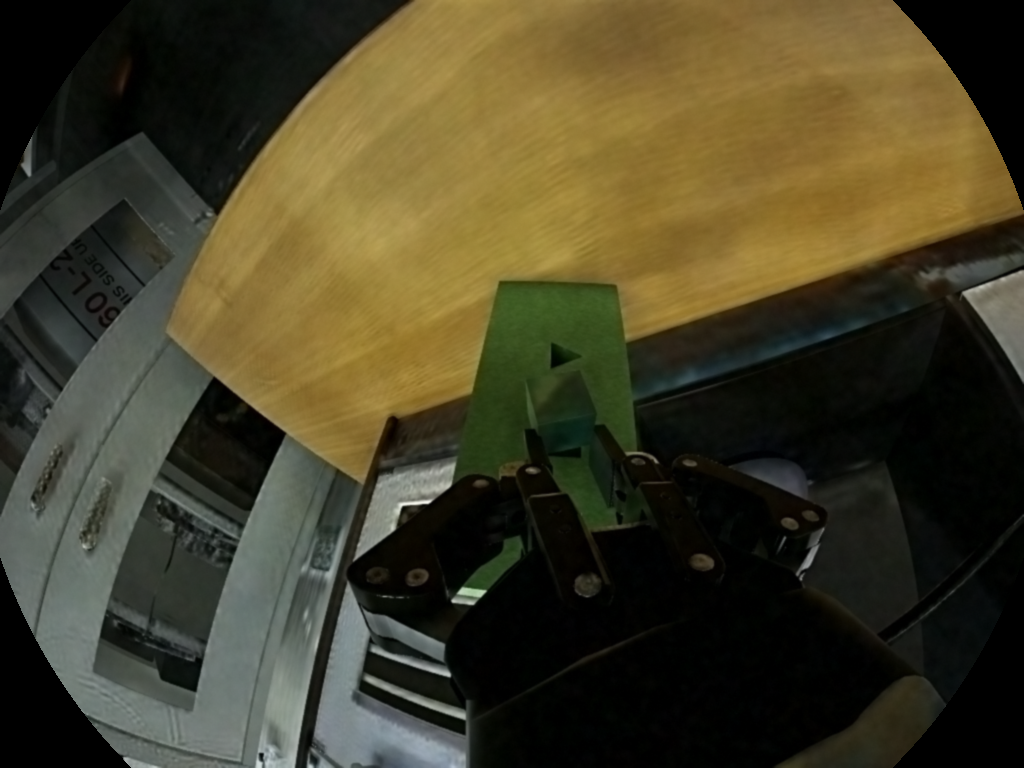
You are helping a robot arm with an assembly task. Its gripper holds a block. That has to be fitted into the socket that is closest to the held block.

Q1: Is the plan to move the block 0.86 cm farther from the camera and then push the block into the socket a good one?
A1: No. Turn the block 17° clockwise, as seen from its rear end. Then make that move, and push it straight in.
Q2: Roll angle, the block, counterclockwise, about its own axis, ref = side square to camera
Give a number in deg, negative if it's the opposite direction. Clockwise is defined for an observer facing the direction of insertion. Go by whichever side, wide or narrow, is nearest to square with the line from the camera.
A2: 17
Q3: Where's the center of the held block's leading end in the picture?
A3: (558, 428)
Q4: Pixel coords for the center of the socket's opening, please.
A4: (557, 433)
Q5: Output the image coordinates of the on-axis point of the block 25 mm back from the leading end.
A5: (560, 395)
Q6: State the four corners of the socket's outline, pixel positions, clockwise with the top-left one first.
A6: (533, 411), (583, 413), (583, 457), (529, 454)
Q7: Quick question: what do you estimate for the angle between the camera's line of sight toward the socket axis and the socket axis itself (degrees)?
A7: 32°
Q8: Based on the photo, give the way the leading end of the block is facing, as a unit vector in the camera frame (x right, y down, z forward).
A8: [0.07, 0.65, 0.76]
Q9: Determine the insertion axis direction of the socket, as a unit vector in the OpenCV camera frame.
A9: [0.07, 0.64, 0.76]
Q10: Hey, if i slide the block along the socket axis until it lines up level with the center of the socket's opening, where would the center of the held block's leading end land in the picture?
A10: (557, 447)
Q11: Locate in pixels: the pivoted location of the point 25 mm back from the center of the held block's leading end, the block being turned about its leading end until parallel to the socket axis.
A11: (560, 396)
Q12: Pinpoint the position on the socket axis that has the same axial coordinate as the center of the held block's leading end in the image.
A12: (558, 413)
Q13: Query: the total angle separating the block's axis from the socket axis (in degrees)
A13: 1°
